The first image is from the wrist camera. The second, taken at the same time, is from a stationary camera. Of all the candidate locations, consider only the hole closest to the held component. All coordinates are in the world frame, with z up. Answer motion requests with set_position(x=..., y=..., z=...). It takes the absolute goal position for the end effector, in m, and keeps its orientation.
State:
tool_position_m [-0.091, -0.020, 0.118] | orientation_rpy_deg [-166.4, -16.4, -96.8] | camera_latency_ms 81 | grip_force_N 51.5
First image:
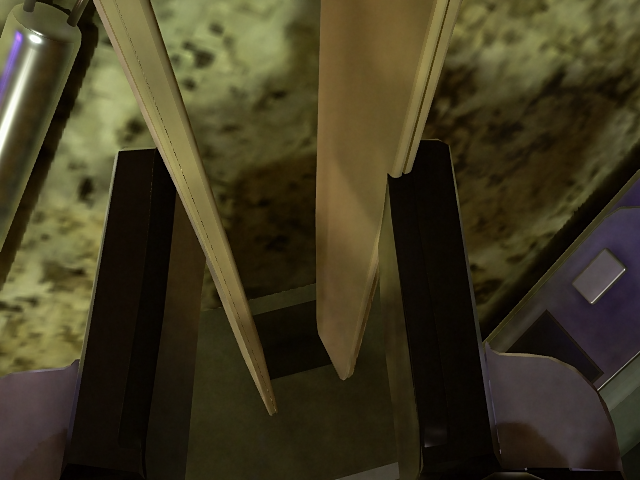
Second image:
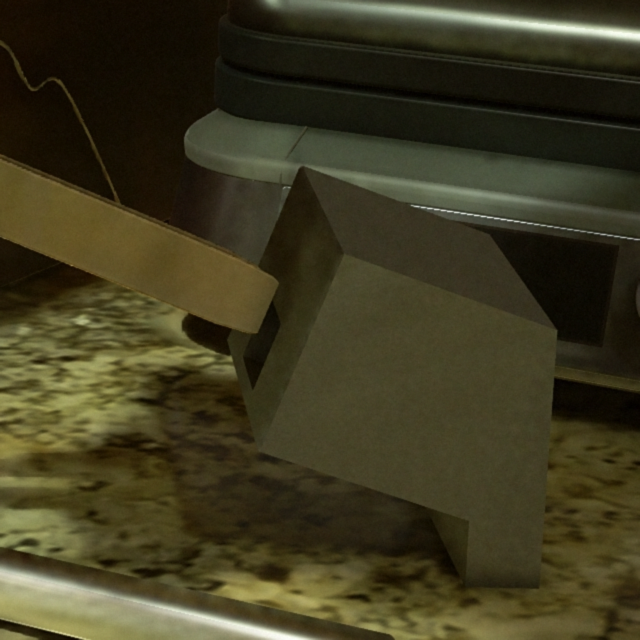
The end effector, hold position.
set_position(x=-0.091, y=-0.020, z=0.118)
